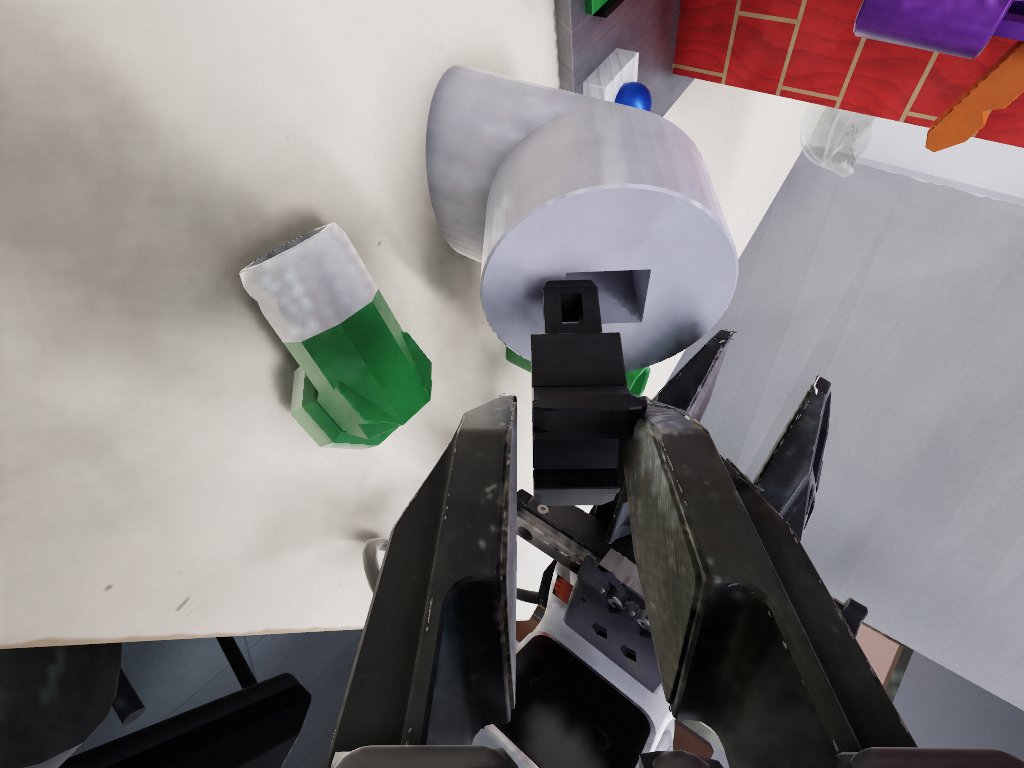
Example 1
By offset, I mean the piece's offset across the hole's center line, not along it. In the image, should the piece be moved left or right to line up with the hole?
Right
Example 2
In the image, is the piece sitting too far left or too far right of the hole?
Left
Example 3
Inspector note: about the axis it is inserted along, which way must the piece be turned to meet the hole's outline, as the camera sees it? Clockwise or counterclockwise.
counterclockwise
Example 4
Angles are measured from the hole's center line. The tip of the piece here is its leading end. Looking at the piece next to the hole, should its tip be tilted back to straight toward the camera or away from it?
Its tip should be tilted back away from the camera.
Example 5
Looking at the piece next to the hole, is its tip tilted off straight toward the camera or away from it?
Its tip is tilted off toward the camera.
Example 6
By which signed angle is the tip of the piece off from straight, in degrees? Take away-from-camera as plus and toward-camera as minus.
-5°
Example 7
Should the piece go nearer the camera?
No
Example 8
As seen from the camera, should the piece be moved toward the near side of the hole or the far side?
far
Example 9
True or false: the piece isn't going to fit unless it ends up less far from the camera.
False
